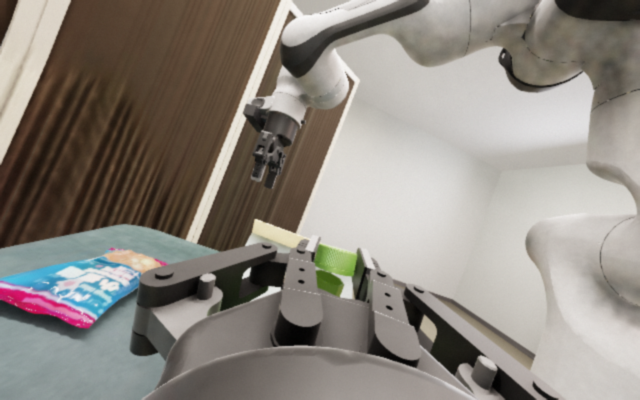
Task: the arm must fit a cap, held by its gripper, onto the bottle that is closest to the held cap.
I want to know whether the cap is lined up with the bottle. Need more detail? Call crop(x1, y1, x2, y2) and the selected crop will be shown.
crop(280, 220, 380, 320)
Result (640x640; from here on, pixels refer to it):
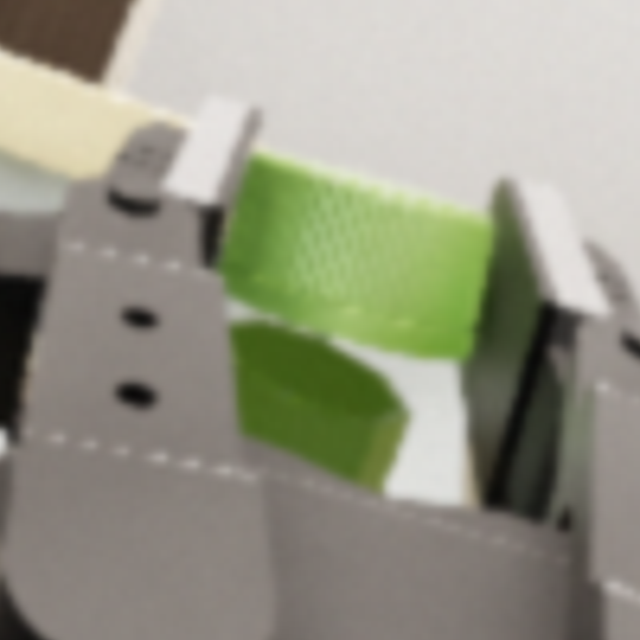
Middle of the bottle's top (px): (312, 368)
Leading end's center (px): (339, 318)
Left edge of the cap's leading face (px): (214, 281)
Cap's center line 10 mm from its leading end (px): (361, 231)
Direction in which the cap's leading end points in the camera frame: [-0.26, 0.95, -0.17]
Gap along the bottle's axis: 7.1 mm
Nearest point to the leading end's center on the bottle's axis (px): (334, 311)
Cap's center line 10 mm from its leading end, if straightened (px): (371, 237)
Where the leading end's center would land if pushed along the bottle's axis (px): (317, 375)
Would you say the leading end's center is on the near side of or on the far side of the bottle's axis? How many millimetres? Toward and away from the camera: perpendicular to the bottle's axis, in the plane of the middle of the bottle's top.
Unclear from this view: somewhere between 8.0 mm to the near side and 2.0 mm to the far side. I'd look again from closer, or from another side.
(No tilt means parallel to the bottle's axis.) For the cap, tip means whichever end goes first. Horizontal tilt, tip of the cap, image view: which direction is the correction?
Left
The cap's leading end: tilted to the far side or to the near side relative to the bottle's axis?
Near side
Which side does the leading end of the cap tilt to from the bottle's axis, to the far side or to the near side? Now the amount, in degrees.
8° to the near side
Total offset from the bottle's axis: 1.9 mm
